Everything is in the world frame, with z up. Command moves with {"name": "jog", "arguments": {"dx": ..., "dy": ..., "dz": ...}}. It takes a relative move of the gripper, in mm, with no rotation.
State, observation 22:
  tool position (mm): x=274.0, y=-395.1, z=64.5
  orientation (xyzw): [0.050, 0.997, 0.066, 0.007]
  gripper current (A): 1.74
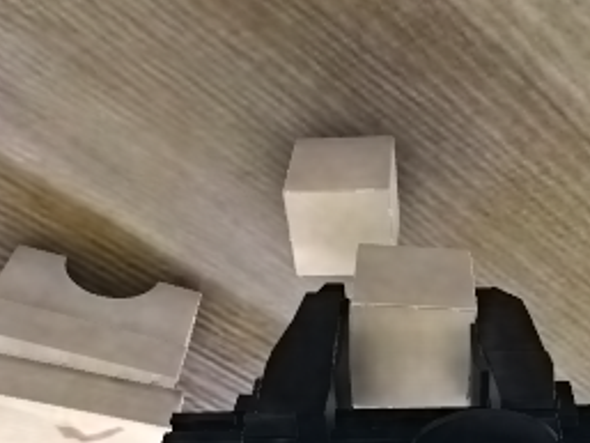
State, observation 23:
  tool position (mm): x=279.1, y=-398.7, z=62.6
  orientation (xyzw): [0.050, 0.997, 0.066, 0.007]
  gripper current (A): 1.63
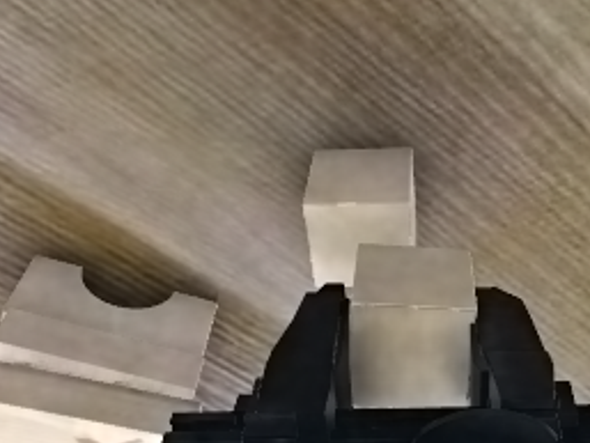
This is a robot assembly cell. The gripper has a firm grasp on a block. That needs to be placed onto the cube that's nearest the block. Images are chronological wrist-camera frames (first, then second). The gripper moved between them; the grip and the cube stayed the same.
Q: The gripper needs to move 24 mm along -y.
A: {"name": "jog", "arguments": {"dx": 0.0, "dy": -24.0, "dz": 0.0}}

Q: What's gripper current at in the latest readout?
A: 1.63 A

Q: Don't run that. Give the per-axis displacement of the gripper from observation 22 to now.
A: x=5.1, y=-3.6, z=-1.9
